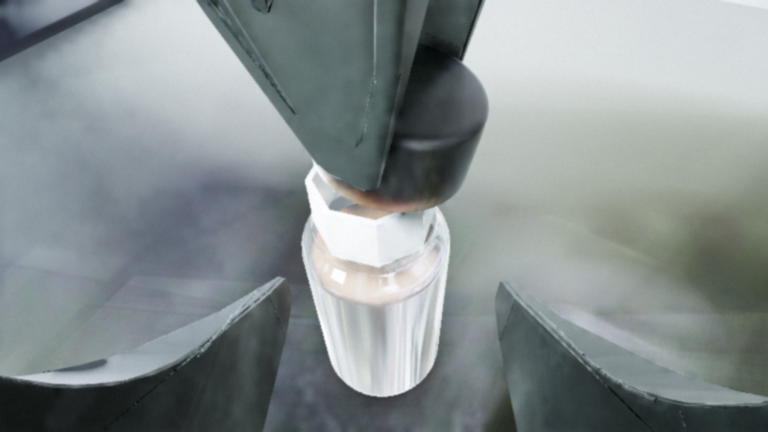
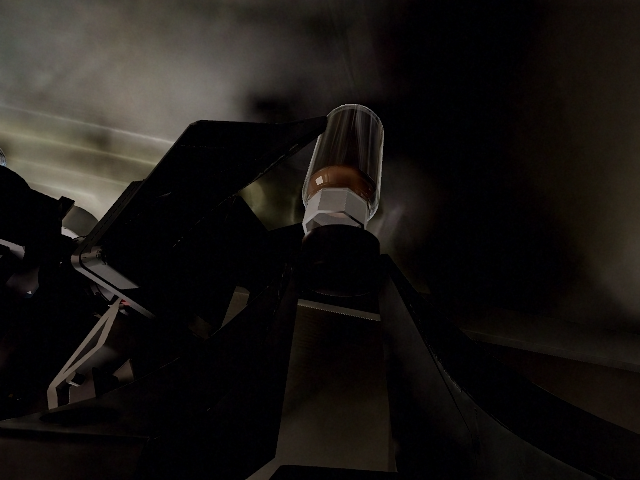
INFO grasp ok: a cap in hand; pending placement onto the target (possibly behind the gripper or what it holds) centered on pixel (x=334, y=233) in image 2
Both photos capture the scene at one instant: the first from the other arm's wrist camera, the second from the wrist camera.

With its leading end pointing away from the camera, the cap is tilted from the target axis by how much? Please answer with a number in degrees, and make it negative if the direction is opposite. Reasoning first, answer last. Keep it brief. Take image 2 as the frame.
If it were straight, the cap would be seen about 51° from end-on
It's seen about 60° from end-on
Its tail end leans 60 - 51 = 9° away from the camera, so its leading end points towards the camera
So: -9
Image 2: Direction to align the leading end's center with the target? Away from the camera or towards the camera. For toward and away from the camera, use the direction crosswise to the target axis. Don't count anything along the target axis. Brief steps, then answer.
Image 2: leading end at [340, 245], target at [334, 233]
Image 1: leading end at [389, 153], target at [372, 174]
Let g be the gap along the axis, d the offset away from image 2's camera, and s the offset to the right in image 2
s ≈ 4.1 mm
In image 2 it looks 5.1 mm out along the axis: 0.76 g + 0.65 d - 0.01 s = 5.1
In image 1 it looks 4.7 mm out along the axis: 0.72 g - 0.38 d + 0.59 s = 4.7
Solving: g = 4.5 mm, d = 2.6 mm
So: Towards
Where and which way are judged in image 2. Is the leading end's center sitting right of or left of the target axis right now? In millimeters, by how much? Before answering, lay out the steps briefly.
Leading end at [340, 245], target at [334, 233]
Gap along the axis ≈ 4.5 mm
Pushed straight on, it lands at [342, 238]
Its miss has a component of 8.6 px right
Scale that way ≈ 2.09 px/mm
Offset = 8.6 / 2.09 = 4.1 mm
So: Right, 4.1 mm
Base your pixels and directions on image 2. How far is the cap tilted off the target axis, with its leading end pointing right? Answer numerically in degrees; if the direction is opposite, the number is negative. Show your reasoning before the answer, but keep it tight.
Leading end at [340, 245]
10 mm back along its center line: [339, 264]
If it were straight, that would be at [338, 262]
The difference has a component of 1.7 px right
At about 2.2 px/mm, that's 1.7 / 2.2 = 0.8 mm
Its tail end leans asin(0.8 / 10) = 5° that way, so its leading end points left
So: -5
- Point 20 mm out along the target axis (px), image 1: [368, 104]
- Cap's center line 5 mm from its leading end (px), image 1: [393, 136]
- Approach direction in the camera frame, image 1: [0.02, 0.65, 0.76]
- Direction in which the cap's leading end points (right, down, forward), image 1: [-0.15, 0.64, 0.75]
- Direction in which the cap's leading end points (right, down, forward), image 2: [0.10, -0.86, 0.51]
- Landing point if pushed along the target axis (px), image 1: [390, 167]
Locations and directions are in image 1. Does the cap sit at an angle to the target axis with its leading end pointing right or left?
Left
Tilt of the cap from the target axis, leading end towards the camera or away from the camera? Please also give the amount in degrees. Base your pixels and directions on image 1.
Away, 1 degree
